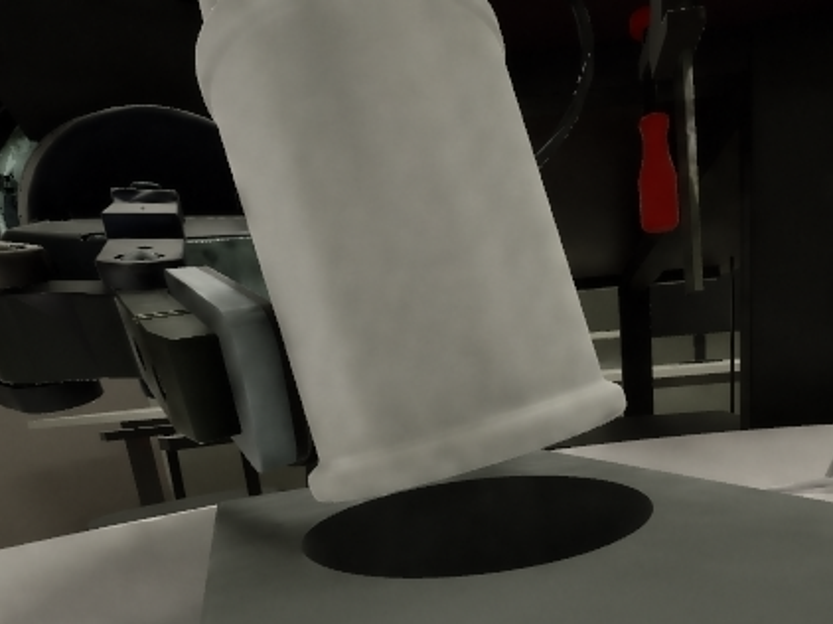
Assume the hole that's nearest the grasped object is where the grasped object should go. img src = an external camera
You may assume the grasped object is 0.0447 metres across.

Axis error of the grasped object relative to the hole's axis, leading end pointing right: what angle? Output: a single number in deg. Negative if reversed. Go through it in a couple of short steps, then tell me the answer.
Leading end at [476, 452]
50 mm back along its center line: [363, 78]
If it were straight, that would be at [436, 59]
The difference has a component of 75.9 px left
At about 8.07 px/mm, that's 75.9 / 8.07 = 9.4 mm
Its tail end leans asin(9.4 / 50) = 11° that way, so its leading end points right
Answer: 11
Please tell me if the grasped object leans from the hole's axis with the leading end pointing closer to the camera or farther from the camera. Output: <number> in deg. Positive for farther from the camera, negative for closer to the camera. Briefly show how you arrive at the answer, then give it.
If it were straight, the grasped object would be seen about 82° from end-on
It's seen about 84° from end-on
Its tail end leans 84 - 82 = 2° farther from the camera, so its leading end points closer to the camera
Answer: -2
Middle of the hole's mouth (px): [482, 511]
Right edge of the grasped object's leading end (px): [622, 410]
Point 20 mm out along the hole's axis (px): [468, 372]
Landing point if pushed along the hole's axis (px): [482, 510]
